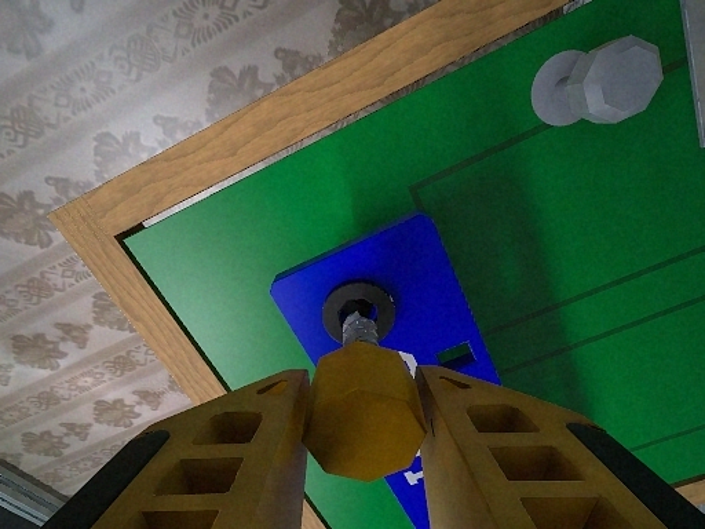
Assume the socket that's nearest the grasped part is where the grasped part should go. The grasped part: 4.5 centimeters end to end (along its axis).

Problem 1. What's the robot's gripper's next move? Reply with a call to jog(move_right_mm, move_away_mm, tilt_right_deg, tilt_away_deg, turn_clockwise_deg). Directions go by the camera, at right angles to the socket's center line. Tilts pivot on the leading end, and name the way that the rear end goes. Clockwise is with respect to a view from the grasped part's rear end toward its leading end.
jog(-0.3, 0.4, 0, -1, 0)
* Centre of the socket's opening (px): (358, 316)
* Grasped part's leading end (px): (359, 324)
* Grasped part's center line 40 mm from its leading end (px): (363, 421)
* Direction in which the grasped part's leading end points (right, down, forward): [0.00, -0.37, 0.93]
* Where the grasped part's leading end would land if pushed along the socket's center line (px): (359, 315)
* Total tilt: 1°
